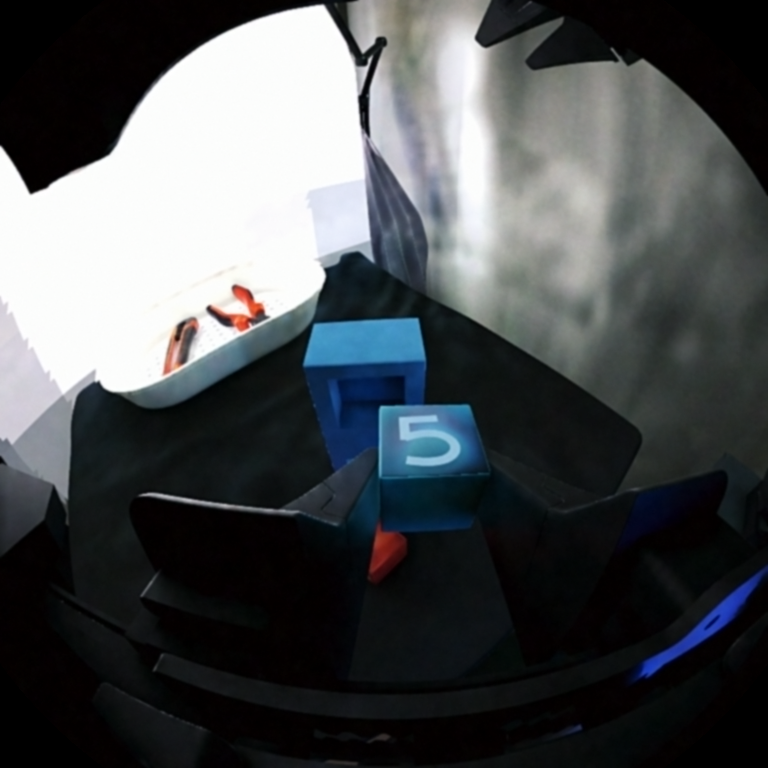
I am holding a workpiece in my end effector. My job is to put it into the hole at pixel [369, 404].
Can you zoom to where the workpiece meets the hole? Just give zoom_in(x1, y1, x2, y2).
zoom_in(270, 280, 550, 560)
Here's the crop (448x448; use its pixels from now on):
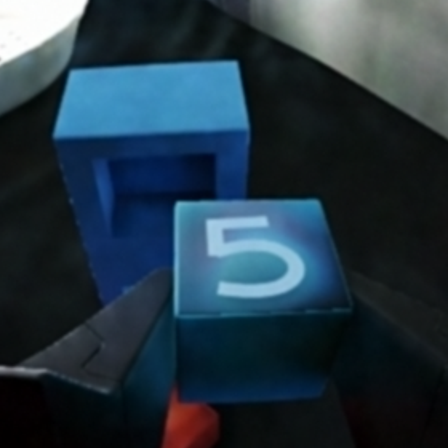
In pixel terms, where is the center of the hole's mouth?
(159, 199)
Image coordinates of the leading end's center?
(243, 251)
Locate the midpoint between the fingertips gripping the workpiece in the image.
(237, 291)
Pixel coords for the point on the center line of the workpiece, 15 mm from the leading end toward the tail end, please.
(250, 303)
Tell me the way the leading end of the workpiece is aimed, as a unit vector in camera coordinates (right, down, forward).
[-0.01, -0.58, 0.82]
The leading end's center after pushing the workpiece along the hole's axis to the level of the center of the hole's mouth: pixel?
(233, 167)
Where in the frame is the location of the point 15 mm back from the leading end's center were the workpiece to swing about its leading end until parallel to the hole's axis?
(250, 309)
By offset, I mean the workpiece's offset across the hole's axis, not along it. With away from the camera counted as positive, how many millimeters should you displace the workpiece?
11 mm
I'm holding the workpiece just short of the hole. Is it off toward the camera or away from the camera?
It's off toward the camera.
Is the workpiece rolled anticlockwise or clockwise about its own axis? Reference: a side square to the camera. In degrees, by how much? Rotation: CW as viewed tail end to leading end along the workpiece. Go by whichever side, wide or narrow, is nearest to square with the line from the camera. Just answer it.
10° clockwise
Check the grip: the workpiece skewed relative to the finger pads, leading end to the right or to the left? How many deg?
1° left
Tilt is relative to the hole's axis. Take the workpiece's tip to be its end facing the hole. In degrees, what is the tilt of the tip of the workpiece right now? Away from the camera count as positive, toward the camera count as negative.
+8°
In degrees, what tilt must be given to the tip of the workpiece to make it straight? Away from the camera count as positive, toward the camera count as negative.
-8°
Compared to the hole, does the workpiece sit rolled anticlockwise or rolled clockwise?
clockwise
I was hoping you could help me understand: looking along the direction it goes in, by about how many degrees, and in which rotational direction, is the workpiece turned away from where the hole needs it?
2° clockwise
